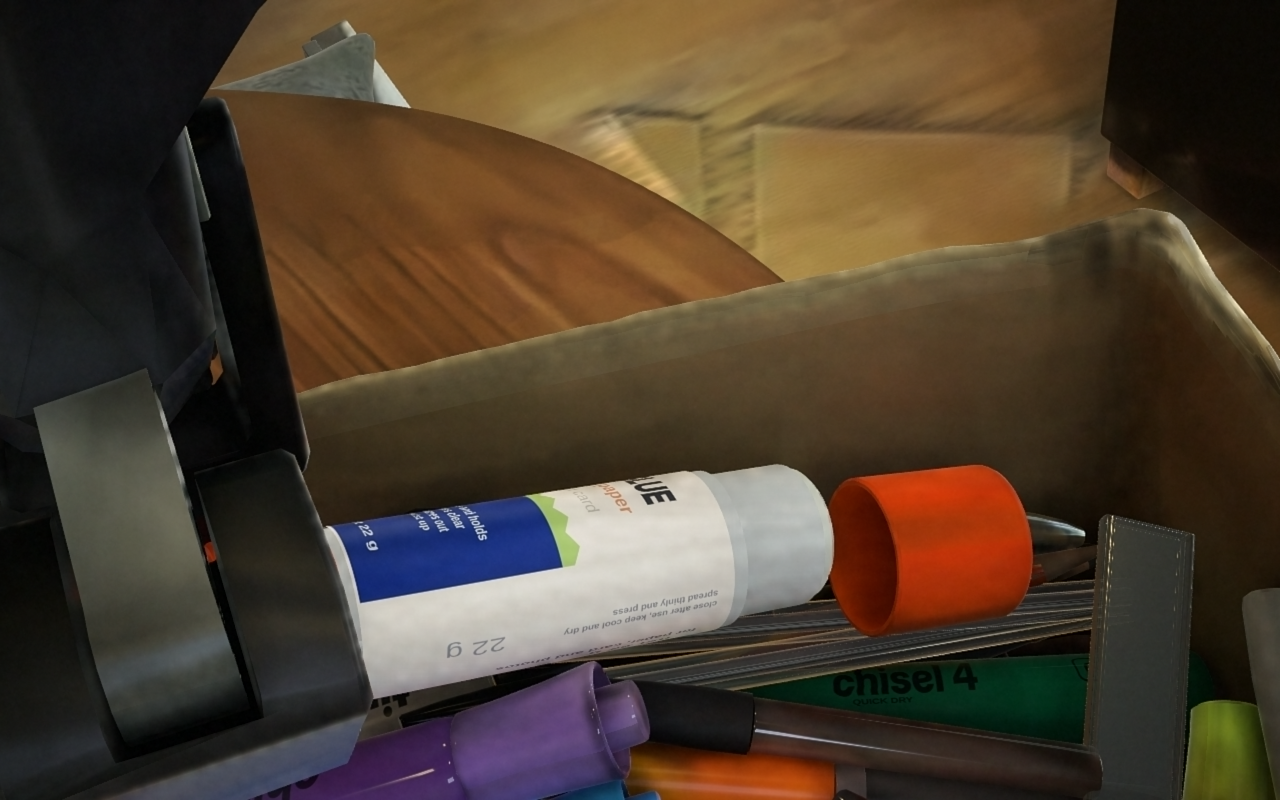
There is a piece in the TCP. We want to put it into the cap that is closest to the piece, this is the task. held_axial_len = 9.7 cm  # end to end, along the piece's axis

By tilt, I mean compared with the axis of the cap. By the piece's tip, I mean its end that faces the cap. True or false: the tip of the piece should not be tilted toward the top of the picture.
True

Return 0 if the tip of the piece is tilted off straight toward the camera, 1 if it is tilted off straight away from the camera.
1

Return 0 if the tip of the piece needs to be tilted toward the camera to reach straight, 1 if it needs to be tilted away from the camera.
0

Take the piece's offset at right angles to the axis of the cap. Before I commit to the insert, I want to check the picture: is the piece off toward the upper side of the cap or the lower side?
It's off toward the upper side in the picture.

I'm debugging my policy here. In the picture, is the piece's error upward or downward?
Upward

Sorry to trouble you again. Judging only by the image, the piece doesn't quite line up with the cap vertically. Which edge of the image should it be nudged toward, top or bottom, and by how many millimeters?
Bottom, 5.5 mm

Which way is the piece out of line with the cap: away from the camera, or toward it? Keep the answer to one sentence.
It is out of line away from the camera.

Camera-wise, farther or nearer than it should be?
Farther

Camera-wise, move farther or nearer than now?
Nearer
